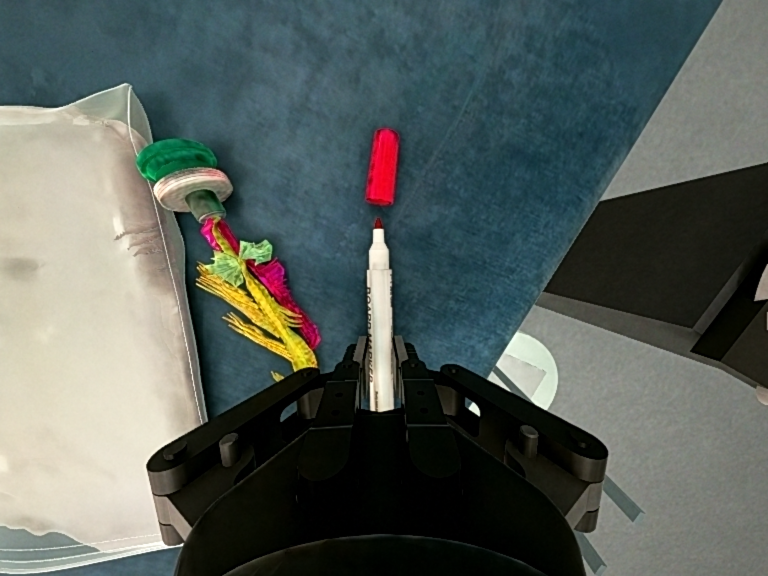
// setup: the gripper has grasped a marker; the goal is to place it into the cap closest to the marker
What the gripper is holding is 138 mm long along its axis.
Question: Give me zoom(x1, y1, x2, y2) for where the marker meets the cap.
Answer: zoom(330, 170, 430, 270)
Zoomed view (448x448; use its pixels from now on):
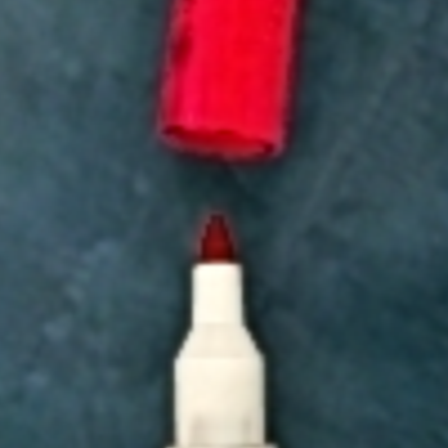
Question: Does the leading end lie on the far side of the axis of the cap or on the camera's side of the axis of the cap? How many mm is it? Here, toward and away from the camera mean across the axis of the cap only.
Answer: Hard to tell from this view: somewhere between 10 mm to the camera's side and 3 mm to the far side. I'd look again from closer, or from another side.
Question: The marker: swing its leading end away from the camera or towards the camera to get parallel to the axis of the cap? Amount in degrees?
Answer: towards, 4°
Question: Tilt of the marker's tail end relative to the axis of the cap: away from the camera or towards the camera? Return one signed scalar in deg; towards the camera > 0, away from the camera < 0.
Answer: 4
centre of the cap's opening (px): (220, 142)
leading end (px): (216, 215)
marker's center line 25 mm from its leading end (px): (219, 396)
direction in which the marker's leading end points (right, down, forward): [-0.02, -1.00, -0.09]
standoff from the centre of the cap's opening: 10 mm
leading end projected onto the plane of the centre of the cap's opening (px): (224, 140)
